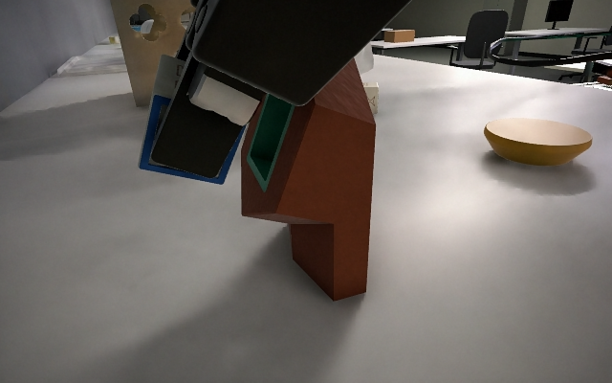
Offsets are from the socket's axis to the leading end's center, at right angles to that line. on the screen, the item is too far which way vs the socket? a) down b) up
a

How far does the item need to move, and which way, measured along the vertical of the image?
3 mm toward the top
